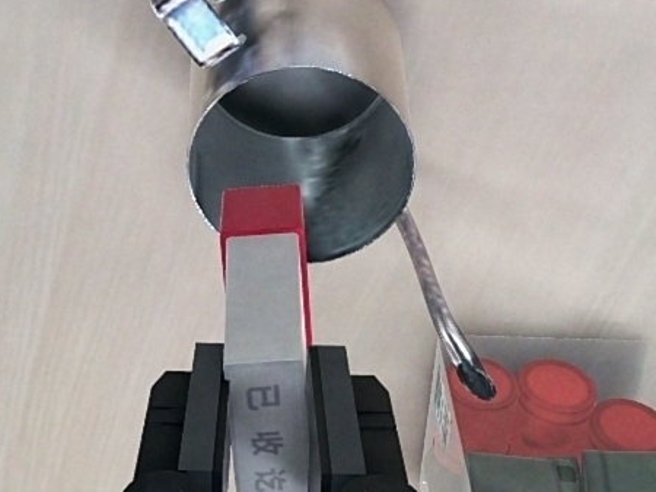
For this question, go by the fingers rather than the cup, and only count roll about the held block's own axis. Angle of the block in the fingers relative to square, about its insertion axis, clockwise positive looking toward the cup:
-6°

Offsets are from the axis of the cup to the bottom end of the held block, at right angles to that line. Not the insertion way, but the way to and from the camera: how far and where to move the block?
4.0 mm farther from the camera

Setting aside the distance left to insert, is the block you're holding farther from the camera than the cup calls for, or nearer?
Nearer

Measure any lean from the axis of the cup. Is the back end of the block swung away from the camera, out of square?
No

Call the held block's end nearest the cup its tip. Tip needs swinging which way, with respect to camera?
Toward the camera.

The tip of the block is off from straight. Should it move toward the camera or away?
toward

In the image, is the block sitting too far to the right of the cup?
No

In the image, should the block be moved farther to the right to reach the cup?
Yes
